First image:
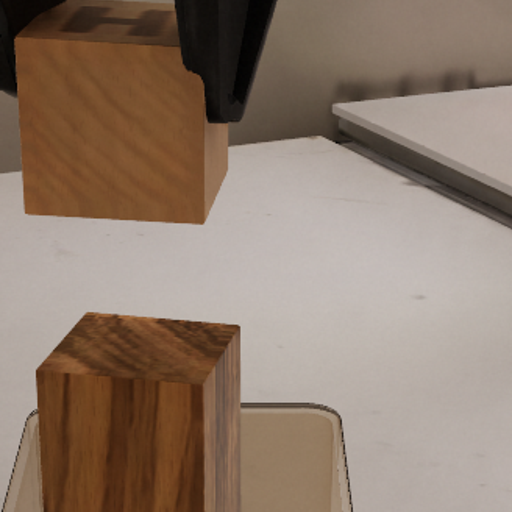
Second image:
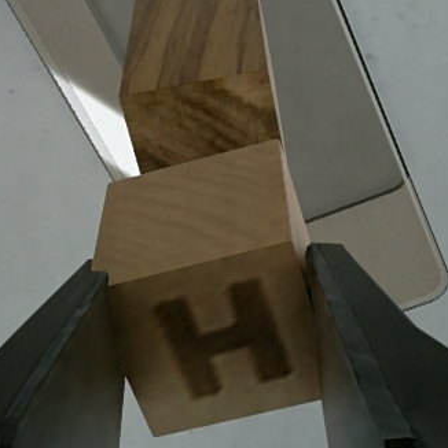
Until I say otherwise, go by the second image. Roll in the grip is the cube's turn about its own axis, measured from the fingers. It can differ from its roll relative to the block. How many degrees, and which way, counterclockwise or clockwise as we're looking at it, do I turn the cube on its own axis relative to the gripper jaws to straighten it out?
13 degrees clockwise

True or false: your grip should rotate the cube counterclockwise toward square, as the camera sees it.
False

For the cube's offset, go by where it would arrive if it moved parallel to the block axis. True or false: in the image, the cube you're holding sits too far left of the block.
False

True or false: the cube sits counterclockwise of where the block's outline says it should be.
True.
